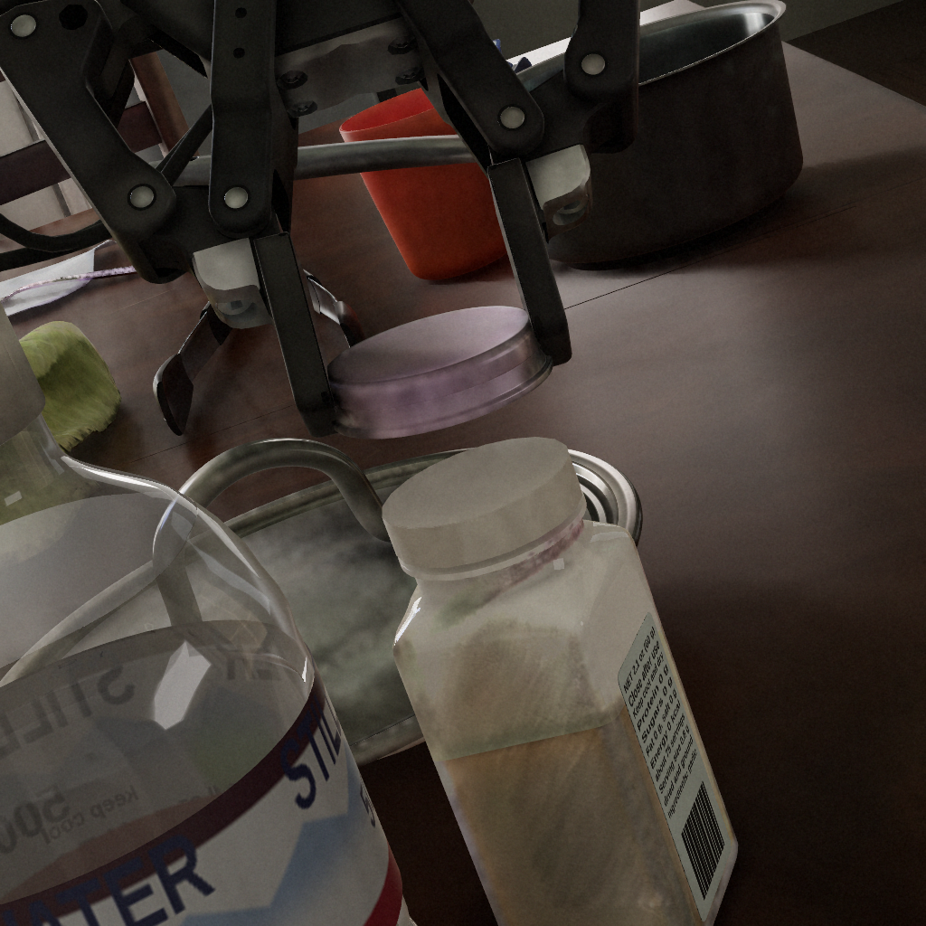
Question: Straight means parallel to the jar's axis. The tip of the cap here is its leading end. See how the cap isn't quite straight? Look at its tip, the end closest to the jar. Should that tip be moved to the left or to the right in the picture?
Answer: Right
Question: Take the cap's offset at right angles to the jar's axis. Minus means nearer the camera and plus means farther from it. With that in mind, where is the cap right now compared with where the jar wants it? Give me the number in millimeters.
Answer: +4 mm
